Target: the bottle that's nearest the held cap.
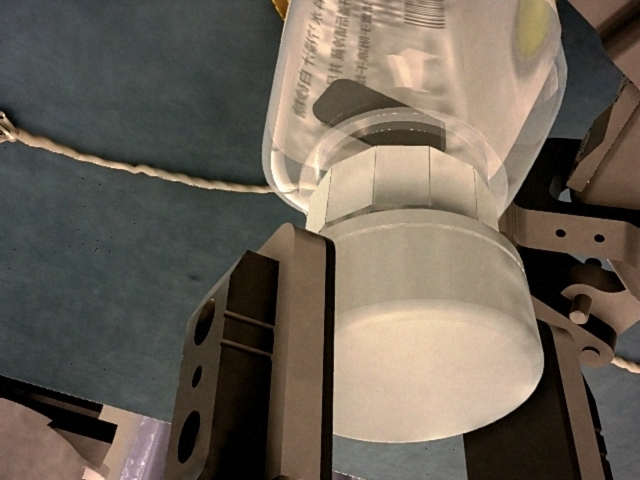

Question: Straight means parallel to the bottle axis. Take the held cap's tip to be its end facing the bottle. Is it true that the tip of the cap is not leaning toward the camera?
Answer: No
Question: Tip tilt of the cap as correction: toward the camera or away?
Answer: As correction, the tip should be tilted 4° away from the camera.
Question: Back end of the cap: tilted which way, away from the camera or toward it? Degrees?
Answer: Away from the camera, 4°
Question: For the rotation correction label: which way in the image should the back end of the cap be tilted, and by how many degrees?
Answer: Left, 6°
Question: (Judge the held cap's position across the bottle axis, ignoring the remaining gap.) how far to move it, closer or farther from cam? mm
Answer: farther, 3 mm
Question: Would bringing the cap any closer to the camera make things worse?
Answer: Yes
